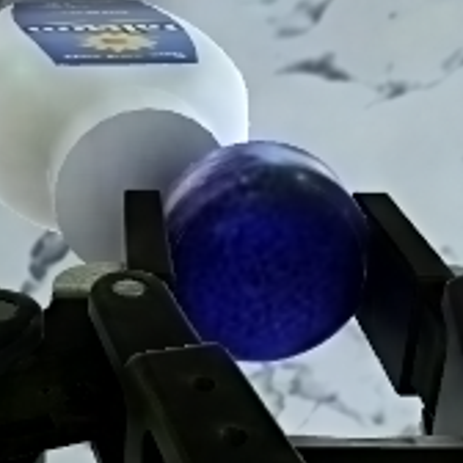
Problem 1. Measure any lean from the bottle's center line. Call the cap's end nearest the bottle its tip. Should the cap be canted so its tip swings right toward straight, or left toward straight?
Left

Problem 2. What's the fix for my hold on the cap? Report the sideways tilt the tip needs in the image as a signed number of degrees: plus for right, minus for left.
-7°

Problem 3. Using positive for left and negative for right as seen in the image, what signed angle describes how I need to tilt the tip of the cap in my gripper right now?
7°

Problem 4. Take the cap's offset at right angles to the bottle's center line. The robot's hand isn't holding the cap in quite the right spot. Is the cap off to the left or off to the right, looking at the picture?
It's off to the right.

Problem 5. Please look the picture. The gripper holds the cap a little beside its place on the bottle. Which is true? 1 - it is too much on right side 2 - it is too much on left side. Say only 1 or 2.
1

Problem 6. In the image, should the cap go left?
Yes

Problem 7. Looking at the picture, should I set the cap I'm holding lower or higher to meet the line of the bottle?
higher

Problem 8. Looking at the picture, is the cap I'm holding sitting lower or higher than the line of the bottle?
lower
